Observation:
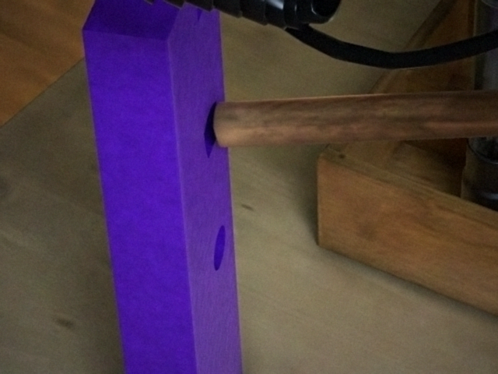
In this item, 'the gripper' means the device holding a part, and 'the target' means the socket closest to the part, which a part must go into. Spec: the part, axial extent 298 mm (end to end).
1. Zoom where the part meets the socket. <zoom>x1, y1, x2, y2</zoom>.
<zoom>140, 60, 310, 230</zoom>
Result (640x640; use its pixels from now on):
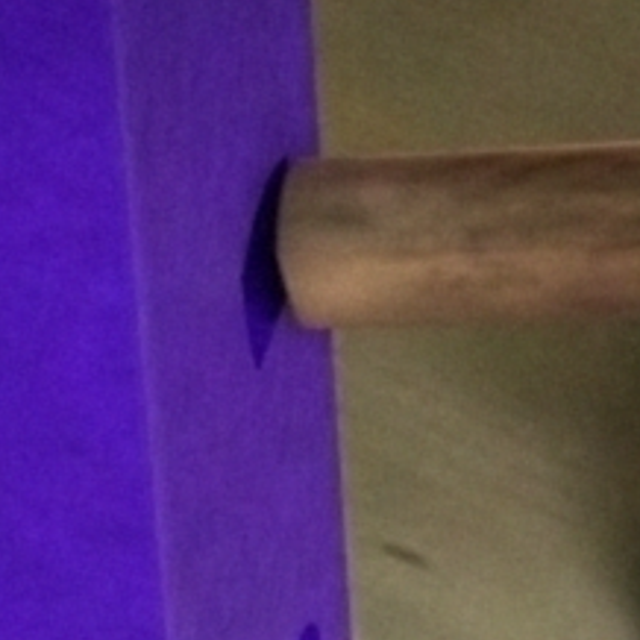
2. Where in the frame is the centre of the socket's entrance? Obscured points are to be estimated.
(268, 262)
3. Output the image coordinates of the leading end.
(291, 245)
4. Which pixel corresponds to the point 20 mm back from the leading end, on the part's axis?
(508, 238)
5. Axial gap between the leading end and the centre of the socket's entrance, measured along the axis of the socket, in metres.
0.002 m
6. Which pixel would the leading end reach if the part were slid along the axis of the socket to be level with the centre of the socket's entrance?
(270, 242)
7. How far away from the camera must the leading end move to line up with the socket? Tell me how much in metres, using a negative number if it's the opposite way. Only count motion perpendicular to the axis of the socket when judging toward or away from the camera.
0.000
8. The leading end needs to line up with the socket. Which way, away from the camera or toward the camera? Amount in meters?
0.000 m
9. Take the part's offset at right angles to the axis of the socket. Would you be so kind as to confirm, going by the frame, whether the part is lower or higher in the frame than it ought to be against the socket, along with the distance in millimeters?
Higher, 2 mm
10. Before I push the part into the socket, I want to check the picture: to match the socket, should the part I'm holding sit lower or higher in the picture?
lower
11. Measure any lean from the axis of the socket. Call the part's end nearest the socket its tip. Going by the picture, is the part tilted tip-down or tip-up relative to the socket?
tip-down
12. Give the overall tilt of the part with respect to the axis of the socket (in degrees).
9°
